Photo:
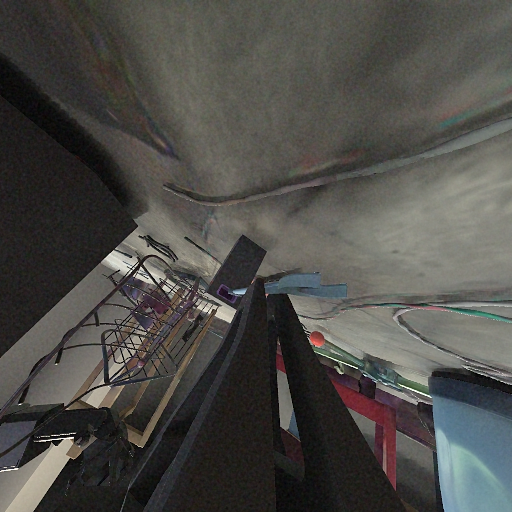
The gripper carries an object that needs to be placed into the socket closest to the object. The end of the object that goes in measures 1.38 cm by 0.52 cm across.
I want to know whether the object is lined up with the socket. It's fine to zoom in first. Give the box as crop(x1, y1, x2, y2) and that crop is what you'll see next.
crop(170, 240, 270, 340)
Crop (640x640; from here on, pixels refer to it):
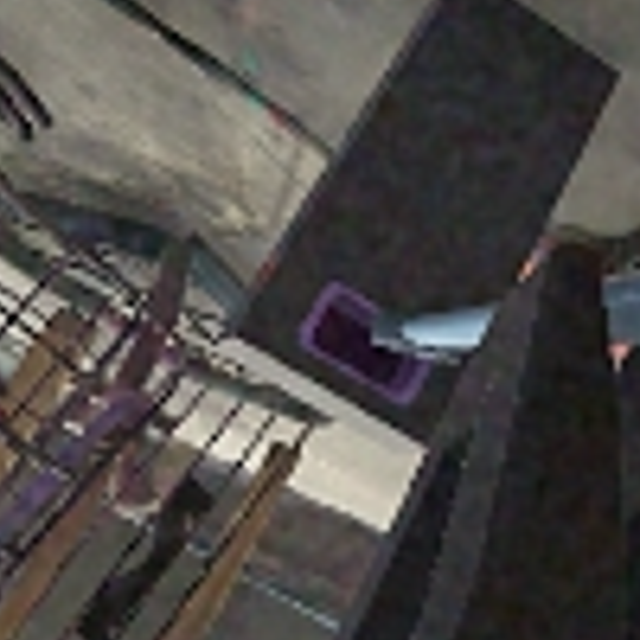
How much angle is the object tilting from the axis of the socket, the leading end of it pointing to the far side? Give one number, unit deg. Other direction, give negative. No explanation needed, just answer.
6
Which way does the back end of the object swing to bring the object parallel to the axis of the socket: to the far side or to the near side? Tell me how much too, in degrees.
Far side, 6 deg
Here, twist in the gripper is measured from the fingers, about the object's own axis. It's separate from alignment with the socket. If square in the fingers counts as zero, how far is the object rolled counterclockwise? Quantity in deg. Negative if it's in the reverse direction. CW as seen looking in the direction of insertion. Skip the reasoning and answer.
5
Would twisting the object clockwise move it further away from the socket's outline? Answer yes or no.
No
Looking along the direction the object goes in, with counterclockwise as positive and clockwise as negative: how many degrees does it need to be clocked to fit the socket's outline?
-16°
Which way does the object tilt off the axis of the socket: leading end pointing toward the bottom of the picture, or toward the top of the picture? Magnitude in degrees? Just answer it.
Up, 2 deg
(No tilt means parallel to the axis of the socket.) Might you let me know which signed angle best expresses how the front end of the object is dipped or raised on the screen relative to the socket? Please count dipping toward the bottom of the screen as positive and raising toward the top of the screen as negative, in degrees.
-2°
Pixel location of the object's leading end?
(409, 335)
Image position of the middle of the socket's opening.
(369, 343)
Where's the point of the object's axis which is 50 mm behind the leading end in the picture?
(508, 326)
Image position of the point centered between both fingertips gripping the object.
(611, 300)
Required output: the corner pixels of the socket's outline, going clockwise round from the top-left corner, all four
(337, 289), (429, 345), (401, 398), (306, 342)
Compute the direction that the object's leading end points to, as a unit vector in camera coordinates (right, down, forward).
[-0.34, 0.23, 0.91]
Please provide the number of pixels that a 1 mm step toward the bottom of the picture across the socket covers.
6.2
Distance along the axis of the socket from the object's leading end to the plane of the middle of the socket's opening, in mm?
Hard to tell at this size: roughly 6 to 25 mm. A closer look would settle it.
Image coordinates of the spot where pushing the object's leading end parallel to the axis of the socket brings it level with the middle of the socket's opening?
(381, 343)
